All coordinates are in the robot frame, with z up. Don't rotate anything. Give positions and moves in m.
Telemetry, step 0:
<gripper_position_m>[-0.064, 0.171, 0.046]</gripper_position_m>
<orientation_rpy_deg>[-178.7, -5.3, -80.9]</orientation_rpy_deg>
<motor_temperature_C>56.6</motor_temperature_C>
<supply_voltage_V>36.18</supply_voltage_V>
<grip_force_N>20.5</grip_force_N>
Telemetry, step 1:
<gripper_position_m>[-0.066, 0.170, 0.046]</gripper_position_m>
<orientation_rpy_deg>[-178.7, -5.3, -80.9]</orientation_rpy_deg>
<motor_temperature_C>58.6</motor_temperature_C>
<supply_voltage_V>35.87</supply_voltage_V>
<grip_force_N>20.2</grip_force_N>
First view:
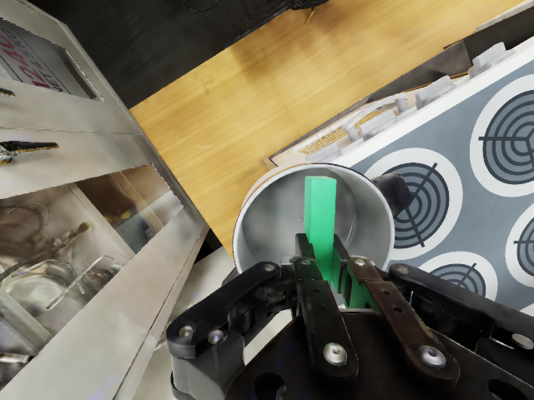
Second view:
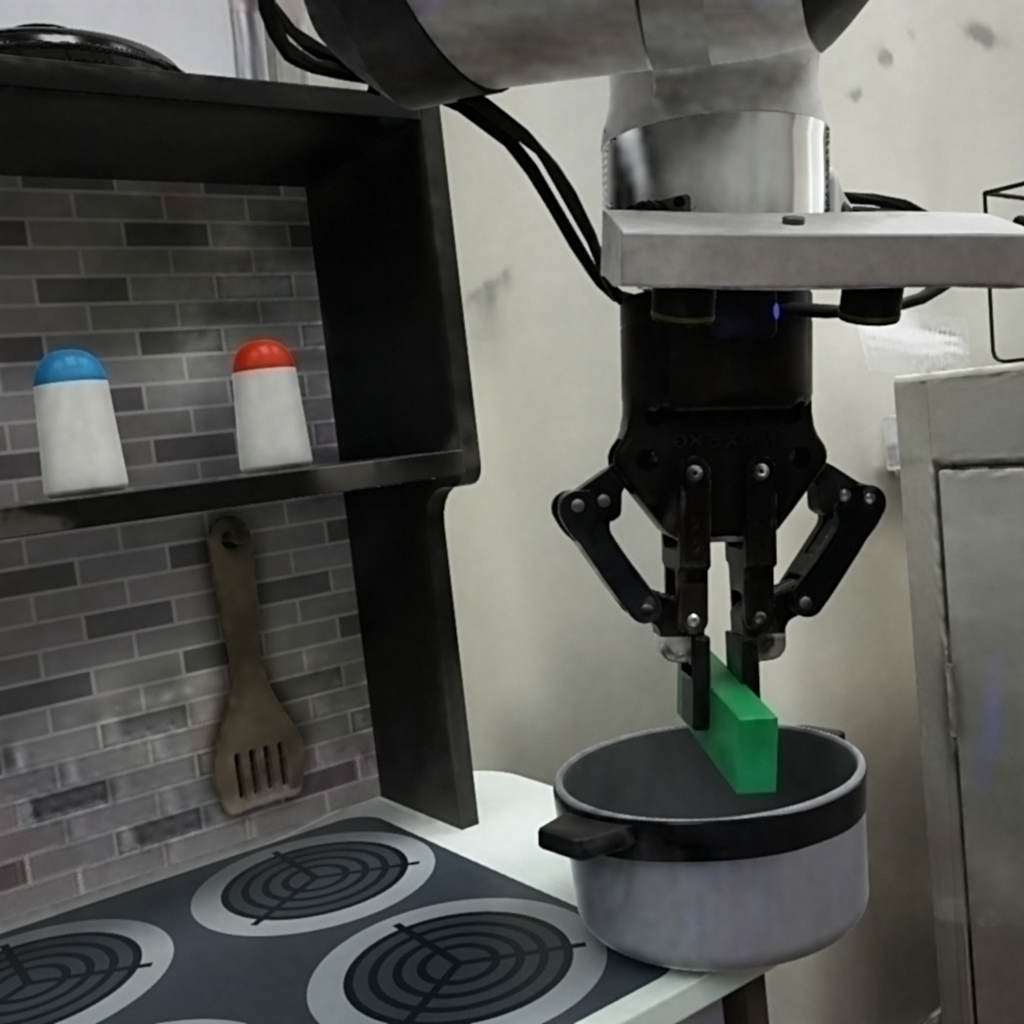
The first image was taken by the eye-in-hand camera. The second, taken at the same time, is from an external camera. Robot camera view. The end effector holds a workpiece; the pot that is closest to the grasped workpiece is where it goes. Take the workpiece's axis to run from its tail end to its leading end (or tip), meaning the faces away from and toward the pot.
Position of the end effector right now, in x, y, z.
[-0.066, 0.170, 0.046]
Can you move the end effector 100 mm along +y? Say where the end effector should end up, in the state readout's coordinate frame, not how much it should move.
[-0.066, 0.270, 0.046]
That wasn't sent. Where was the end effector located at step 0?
[-0.064, 0.171, 0.046]
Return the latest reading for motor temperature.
58.6 C
